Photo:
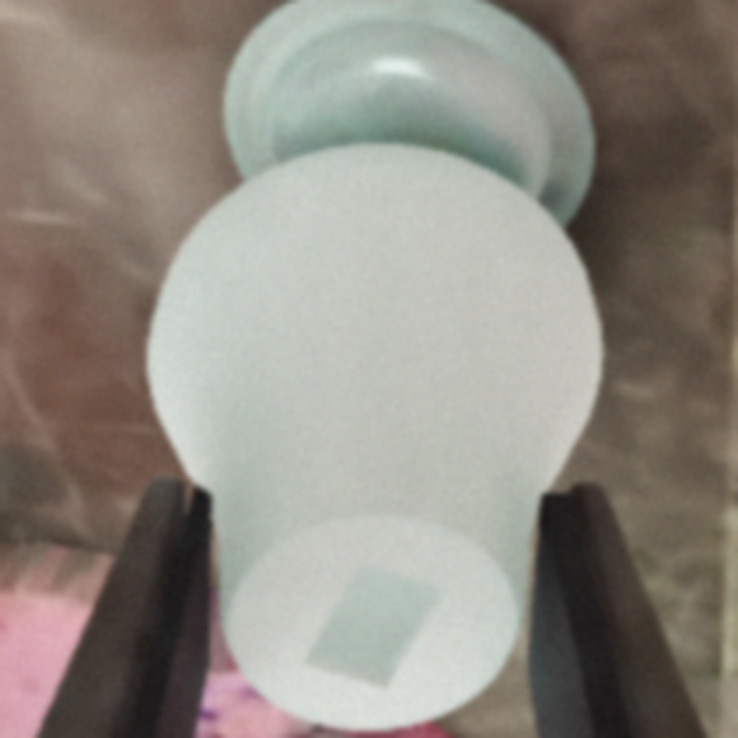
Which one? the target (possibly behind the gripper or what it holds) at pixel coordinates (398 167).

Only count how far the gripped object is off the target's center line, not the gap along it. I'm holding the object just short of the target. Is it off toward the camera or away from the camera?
It's off away from the camera.

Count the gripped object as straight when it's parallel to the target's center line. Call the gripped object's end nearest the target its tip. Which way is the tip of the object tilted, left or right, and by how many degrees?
Left, 8 degrees

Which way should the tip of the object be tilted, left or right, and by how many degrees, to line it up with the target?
Right, 8 degrees

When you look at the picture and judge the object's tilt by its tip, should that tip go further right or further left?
The tip should go further right.

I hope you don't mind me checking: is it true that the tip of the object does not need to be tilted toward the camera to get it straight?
No
